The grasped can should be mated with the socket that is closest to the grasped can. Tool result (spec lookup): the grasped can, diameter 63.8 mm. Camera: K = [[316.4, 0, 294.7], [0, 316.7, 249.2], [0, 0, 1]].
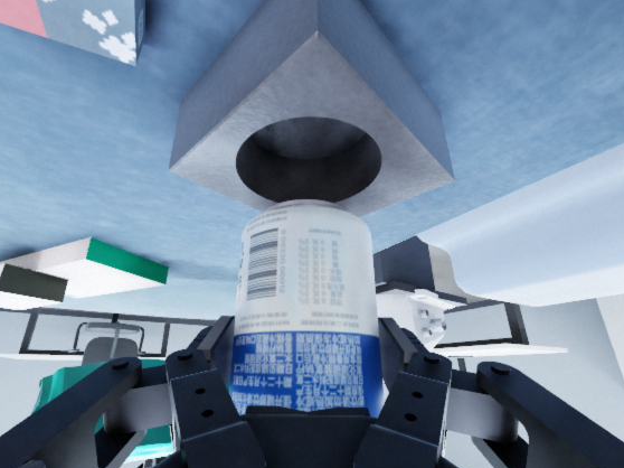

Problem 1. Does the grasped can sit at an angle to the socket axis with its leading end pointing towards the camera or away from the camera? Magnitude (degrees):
towards, 1°

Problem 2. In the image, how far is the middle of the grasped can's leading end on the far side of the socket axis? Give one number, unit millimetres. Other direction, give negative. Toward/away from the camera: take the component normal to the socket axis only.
22

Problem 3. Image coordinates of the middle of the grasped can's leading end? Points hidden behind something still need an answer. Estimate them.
(305, 222)

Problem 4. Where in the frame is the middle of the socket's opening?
(308, 170)

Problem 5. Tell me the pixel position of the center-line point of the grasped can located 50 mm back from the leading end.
(305, 321)

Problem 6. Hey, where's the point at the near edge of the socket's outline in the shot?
(307, 116)

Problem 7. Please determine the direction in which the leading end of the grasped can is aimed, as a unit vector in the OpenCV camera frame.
[0.01, -0.94, 0.35]

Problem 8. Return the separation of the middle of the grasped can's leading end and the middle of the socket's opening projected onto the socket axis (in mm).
16 mm

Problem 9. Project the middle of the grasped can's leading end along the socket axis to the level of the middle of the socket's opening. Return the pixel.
(305, 195)

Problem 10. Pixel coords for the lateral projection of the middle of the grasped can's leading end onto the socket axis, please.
(308, 200)

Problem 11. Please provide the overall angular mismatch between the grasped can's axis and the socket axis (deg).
1°

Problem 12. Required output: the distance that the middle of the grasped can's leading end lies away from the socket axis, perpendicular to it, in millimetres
22 mm
